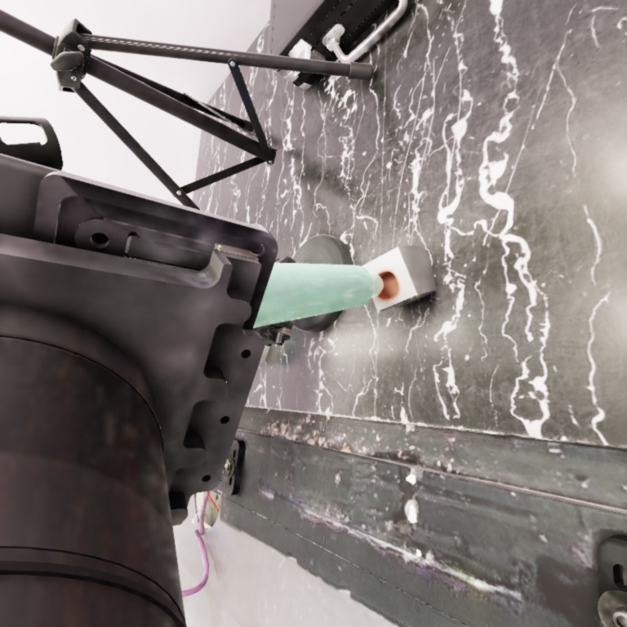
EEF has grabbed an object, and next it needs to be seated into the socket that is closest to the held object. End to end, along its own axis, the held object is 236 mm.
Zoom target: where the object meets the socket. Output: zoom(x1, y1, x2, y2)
zoom(310, 240, 430, 360)
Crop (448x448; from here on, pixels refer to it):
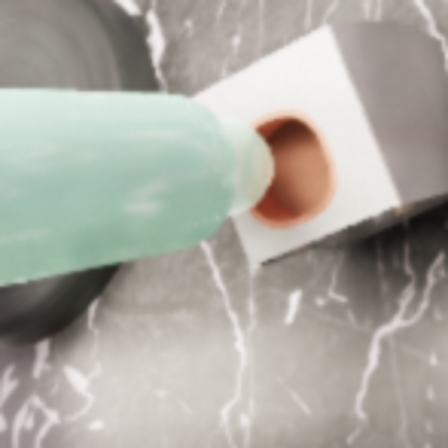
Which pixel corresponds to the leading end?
(241, 166)
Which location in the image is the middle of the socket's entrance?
(282, 169)
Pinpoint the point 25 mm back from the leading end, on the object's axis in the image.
(191, 171)
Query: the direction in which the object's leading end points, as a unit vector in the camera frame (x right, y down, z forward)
[0.55, -0.10, 0.83]
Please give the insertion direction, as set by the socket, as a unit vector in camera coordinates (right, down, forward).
[0.64, -0.16, 0.75]
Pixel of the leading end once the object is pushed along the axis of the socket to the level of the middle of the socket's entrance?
(248, 165)
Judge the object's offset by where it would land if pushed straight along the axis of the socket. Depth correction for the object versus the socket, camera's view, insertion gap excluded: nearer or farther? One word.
nearer
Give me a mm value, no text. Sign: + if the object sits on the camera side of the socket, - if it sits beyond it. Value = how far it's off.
-8.6
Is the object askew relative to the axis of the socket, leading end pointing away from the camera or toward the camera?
away
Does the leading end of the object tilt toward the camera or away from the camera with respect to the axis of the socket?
away
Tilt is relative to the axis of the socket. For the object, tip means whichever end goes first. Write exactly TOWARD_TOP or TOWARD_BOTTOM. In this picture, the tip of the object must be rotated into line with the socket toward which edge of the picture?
TOWARD_TOP
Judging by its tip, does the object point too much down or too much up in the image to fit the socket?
down
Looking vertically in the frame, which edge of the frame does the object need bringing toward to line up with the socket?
The bottom edge
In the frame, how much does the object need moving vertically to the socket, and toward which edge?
2.4 mm, toward the bottom edge
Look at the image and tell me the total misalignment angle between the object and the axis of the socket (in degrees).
7.7
